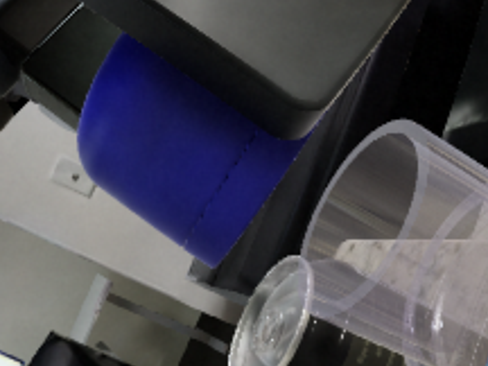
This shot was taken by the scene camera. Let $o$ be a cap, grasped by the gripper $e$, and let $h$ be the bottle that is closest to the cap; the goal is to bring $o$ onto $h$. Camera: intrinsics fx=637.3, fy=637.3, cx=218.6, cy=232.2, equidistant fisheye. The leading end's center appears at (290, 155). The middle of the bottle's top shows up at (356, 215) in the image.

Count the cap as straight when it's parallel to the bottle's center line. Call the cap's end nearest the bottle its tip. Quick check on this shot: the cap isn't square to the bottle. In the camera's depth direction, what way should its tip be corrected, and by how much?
Away from the camera, 15.1°

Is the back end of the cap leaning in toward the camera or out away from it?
away

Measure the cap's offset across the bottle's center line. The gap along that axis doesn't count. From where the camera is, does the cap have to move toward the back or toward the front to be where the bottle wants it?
front

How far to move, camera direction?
1 mm toward the camera.

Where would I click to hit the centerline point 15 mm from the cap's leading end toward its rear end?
(178, 81)

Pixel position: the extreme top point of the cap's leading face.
(365, 43)

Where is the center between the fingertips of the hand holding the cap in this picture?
(309, 132)

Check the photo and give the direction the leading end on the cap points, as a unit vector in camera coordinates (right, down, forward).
[0.83, 0.56, 0.01]

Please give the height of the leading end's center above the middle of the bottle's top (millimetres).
10

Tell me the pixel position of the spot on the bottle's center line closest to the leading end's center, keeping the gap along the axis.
(282, 176)

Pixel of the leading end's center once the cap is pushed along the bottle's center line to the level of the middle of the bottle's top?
(363, 195)

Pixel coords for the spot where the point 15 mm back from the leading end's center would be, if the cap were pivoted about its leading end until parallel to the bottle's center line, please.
(170, 92)

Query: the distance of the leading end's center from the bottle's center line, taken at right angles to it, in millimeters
3
